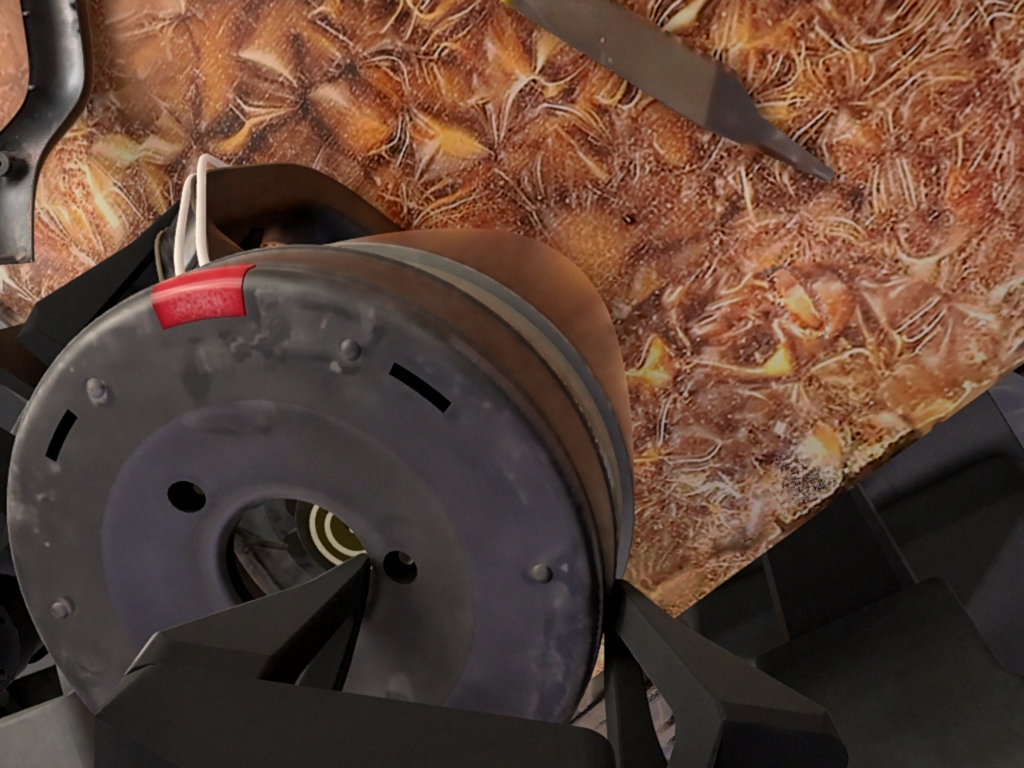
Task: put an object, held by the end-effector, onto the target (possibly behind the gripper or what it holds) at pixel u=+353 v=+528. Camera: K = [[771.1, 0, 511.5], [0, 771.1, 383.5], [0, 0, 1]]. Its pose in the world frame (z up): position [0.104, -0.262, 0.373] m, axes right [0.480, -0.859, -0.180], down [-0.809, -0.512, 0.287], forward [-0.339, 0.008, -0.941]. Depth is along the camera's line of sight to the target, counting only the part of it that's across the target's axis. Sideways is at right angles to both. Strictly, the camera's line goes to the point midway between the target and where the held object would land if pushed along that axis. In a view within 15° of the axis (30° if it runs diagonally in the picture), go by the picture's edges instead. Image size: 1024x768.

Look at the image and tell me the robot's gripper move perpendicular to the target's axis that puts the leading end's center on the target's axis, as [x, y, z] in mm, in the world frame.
[1.8, -4.4, 0.0]

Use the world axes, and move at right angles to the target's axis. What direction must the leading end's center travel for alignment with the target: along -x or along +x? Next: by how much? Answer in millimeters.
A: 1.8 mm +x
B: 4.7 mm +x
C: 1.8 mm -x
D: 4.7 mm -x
A

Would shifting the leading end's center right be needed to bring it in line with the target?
yes

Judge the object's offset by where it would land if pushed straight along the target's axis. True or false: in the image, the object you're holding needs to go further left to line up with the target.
False

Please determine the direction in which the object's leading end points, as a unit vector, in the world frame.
[-0.01, 0.00, -1.00]

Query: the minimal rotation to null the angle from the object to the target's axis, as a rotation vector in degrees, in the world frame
[0, 0, 0]

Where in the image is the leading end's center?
[332, 530]

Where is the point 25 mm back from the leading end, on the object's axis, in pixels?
[291, 578]

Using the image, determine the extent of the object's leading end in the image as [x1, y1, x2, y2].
[76, 245, 616, 764]

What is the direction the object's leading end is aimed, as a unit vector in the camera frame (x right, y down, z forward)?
[0.17, -0.28, 0.94]

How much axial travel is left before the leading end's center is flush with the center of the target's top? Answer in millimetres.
3.3 mm

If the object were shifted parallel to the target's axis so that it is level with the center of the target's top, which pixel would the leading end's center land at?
[336, 525]

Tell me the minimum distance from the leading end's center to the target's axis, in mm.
4.8 mm
